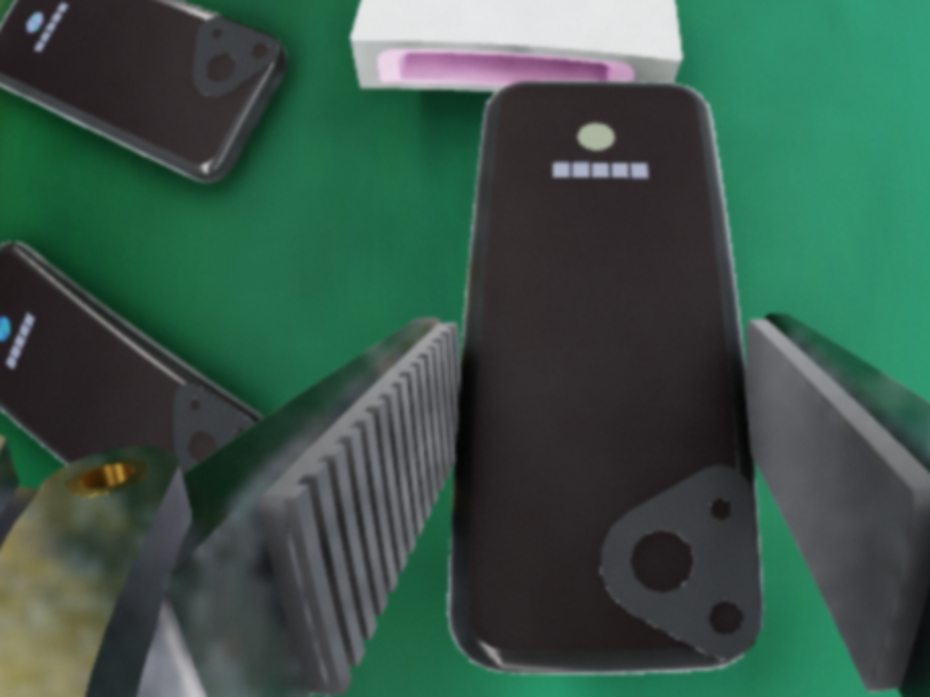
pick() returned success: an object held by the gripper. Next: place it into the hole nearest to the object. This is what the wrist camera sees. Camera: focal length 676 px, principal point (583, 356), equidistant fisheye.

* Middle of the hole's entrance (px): (505, 69)
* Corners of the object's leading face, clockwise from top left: (504, 77), (689, 78), (685, 102), (507, 101)
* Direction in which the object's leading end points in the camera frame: [-0.01, -0.92, 0.40]
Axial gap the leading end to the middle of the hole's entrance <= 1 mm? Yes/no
No
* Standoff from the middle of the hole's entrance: 8 mm
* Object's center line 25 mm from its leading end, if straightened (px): (598, 182)
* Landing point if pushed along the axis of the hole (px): (596, 61)
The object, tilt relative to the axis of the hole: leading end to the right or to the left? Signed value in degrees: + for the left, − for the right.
0
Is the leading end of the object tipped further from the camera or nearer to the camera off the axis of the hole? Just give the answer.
Further
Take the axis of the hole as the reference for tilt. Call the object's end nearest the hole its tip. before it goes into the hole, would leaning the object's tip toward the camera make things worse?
no
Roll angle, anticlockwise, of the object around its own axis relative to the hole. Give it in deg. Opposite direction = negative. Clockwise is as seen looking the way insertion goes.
7
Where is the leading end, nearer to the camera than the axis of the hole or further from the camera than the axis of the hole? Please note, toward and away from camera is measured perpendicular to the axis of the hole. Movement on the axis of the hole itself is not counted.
Nearer
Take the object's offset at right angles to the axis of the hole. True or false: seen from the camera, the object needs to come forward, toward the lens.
False
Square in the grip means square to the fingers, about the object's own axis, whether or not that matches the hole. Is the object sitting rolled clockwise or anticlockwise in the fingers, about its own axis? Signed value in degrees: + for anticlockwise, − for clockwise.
-2
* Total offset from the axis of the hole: 21 mm
